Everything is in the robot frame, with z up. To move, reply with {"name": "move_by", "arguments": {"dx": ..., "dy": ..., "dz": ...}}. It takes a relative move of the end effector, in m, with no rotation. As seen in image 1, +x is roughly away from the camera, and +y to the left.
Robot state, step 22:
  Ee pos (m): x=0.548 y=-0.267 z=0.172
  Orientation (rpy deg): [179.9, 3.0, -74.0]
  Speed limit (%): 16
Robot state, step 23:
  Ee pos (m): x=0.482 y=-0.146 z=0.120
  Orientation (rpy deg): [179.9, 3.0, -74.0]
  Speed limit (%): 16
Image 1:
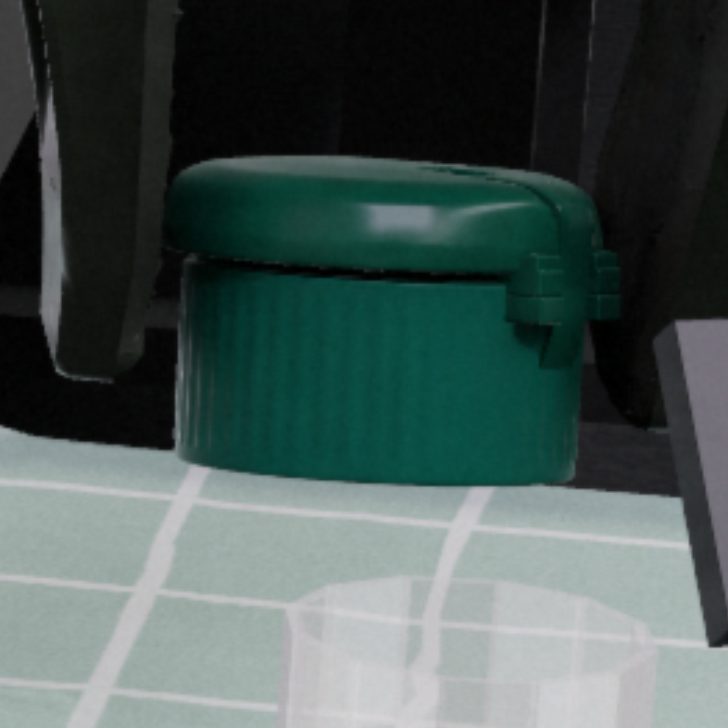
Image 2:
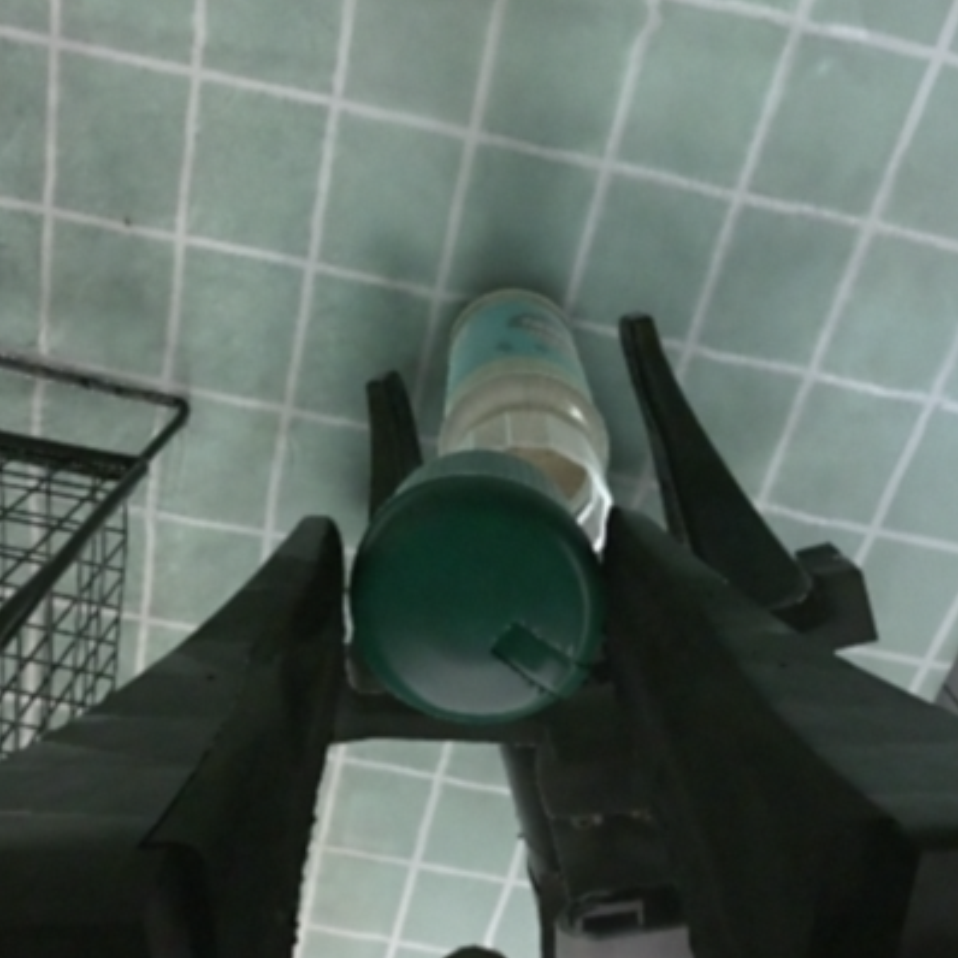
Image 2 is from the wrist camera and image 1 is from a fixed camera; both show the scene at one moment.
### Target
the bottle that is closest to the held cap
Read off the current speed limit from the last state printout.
16%
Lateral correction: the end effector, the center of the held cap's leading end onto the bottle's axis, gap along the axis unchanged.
{"name": "move_by", "arguments": {"dx": 0.000, "dy": -0.009, "dz": 0.000}}
